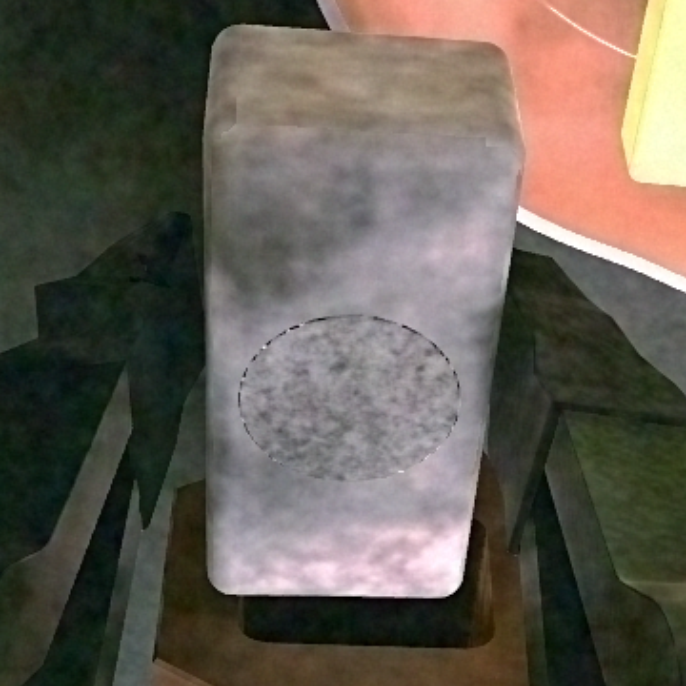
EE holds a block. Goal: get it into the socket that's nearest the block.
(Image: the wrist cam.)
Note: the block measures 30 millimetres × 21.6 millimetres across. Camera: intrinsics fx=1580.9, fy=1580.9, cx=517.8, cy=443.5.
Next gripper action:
Shift the block 0.44 cm to the right and 0.16 cm toward the viewer. Then slide it straight in.

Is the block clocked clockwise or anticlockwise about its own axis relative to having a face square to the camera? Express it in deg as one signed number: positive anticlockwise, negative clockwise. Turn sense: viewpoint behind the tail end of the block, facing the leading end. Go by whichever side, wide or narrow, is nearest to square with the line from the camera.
3
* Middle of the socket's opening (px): [367, 575]
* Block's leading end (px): [335, 541]
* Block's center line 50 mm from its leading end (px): [358, 198]
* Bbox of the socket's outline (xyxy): [235, 506, 496, 649]
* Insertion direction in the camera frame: [-0.13, 0.73, 0.67]
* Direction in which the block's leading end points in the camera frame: [-0.12, 0.73, 0.67]
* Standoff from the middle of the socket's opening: 0.40 cm
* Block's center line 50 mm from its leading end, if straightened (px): [362, 199]
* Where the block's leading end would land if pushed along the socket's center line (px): [333, 563]
